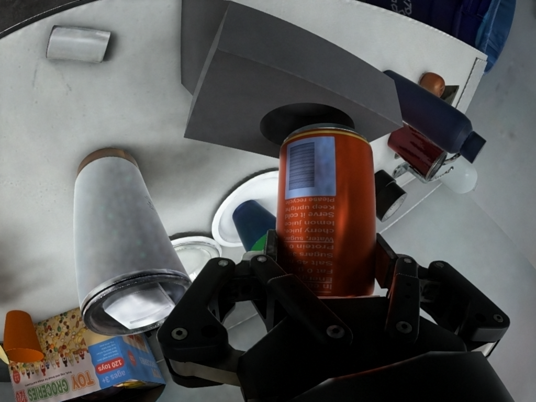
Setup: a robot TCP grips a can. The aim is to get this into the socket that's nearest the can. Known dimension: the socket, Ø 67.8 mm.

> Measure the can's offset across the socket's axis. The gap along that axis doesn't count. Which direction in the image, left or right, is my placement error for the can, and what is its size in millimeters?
Right, 13 mm
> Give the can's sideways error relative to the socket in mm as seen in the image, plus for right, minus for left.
+13 mm
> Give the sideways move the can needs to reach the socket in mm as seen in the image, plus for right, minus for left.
-13 mm
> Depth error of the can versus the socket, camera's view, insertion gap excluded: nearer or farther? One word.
farther
